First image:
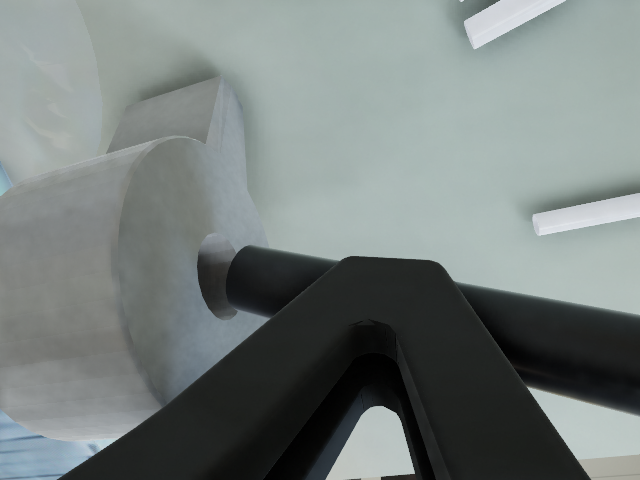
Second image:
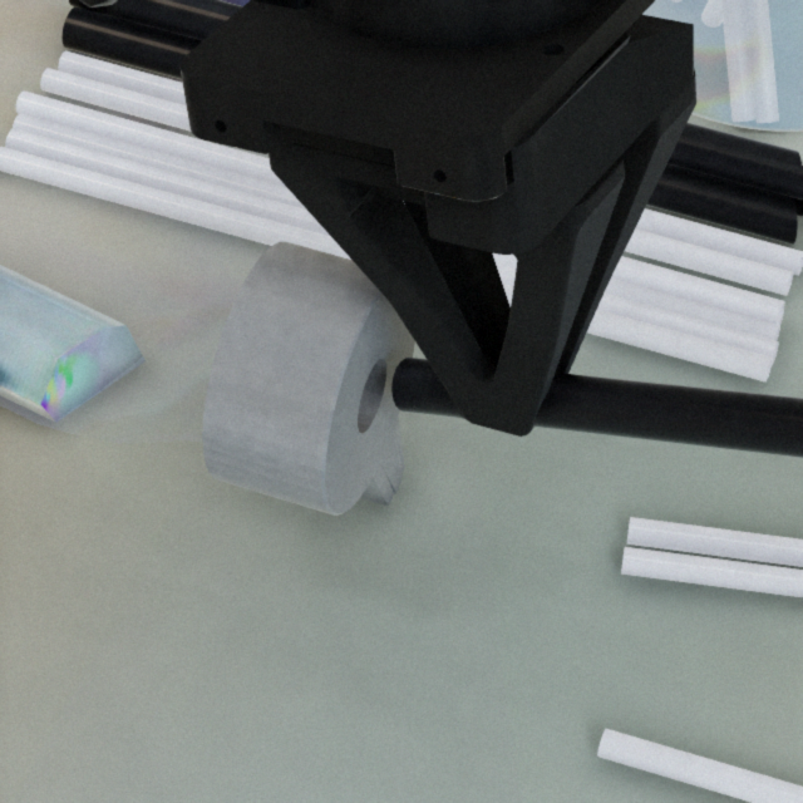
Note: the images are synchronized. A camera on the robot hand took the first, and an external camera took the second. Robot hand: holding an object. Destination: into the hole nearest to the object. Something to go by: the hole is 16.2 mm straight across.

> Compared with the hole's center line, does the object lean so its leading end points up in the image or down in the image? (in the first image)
Up

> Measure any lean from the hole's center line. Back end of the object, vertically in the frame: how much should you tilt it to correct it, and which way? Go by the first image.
18.8°, up

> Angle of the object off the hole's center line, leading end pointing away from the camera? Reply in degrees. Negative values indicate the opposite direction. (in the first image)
9.7

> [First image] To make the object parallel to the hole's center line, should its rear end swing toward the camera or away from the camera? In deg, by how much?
Away, 9.7°

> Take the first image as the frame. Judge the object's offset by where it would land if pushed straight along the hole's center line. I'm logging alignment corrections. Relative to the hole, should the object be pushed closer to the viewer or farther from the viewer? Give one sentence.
It should be pushed farther from the viewer.

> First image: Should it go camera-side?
No.
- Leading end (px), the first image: [246, 277]
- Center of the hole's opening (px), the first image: [222, 275]
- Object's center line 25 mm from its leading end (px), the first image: [389, 309]
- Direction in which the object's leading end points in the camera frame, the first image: [-0.90, -0.15, 0.41]
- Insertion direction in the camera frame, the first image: [-0.95, 0.18, 0.25]
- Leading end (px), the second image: [407, 384]
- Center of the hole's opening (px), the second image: [372, 395]
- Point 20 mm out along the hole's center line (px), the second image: [462, 422]
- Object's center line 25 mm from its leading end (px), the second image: [509, 396]
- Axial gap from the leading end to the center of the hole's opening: 6.9 mm
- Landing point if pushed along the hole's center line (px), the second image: [376, 375]
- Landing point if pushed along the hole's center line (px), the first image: [211, 283]

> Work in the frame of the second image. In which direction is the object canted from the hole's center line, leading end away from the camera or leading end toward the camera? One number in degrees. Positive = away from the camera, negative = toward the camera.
19.5

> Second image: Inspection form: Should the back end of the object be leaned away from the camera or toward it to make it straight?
The back end should be leaned 19.5° away from the camera.
